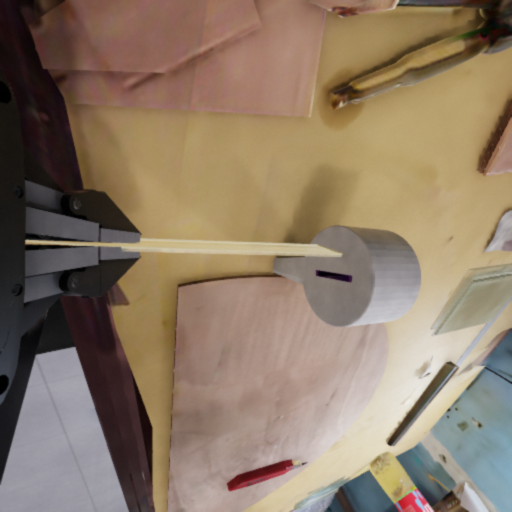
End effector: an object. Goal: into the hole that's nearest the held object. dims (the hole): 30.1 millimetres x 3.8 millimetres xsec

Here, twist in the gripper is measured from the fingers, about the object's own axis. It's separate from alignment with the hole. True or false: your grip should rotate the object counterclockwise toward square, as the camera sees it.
True
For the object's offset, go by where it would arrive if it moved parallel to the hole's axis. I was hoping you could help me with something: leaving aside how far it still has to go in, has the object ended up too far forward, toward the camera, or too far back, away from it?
forward
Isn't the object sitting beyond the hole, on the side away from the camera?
No
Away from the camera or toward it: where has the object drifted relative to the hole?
Toward it
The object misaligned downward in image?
No
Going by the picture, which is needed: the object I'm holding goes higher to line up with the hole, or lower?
lower
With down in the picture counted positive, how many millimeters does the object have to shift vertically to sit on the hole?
17.0 mm
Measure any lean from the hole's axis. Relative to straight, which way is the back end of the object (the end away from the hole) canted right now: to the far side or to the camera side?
Far side
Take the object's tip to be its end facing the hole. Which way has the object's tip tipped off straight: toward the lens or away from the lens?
Toward the lens, by 11°.
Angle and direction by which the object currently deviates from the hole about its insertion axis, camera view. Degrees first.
10° clockwise
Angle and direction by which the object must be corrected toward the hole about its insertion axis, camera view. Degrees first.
10° counterclockwise
